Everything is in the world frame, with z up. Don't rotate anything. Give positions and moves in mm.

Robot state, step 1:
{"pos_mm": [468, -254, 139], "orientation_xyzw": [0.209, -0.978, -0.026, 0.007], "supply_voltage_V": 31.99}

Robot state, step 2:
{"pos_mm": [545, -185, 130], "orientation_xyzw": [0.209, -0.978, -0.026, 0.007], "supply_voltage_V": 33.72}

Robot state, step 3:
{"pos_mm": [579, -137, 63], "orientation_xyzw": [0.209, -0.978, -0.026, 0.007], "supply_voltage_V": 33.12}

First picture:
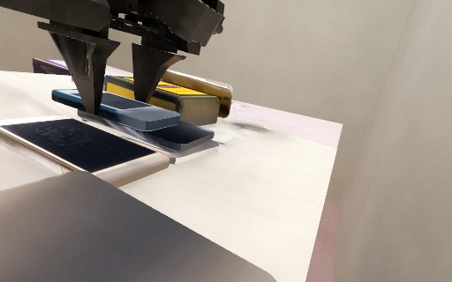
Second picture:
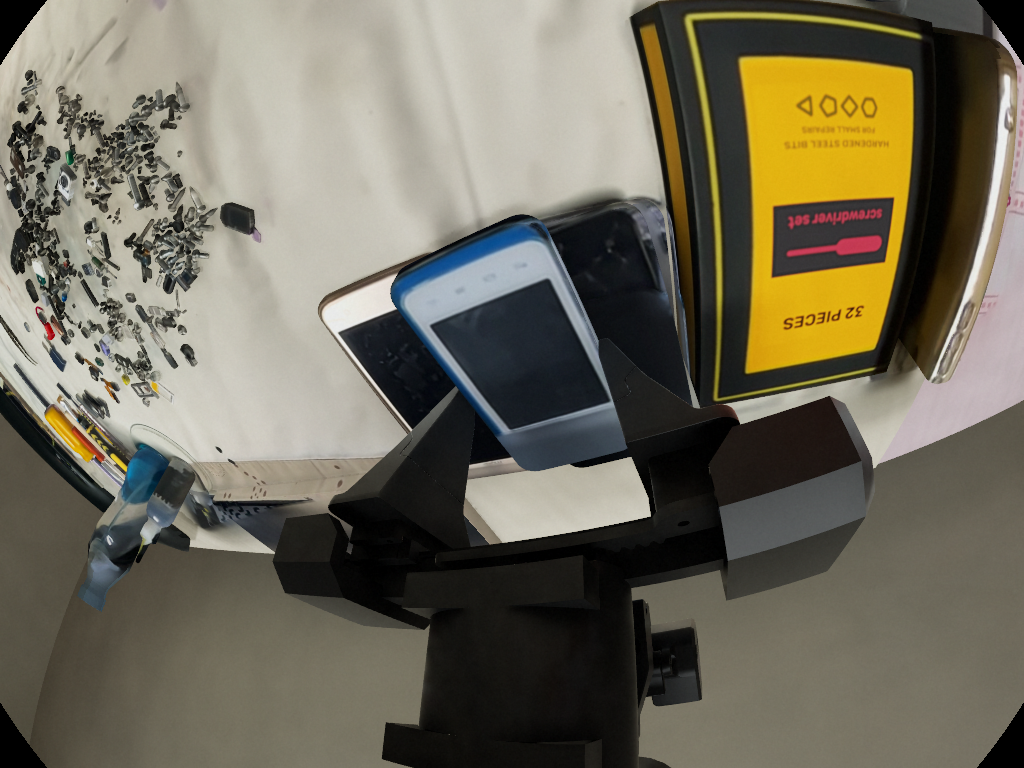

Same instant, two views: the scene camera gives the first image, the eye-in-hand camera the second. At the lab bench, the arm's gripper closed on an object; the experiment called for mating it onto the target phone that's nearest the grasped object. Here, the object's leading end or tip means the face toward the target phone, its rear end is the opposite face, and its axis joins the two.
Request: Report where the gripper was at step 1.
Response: [468, -254, 139]
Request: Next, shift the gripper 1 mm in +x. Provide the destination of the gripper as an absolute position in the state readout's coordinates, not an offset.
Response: [580, -137, 63]
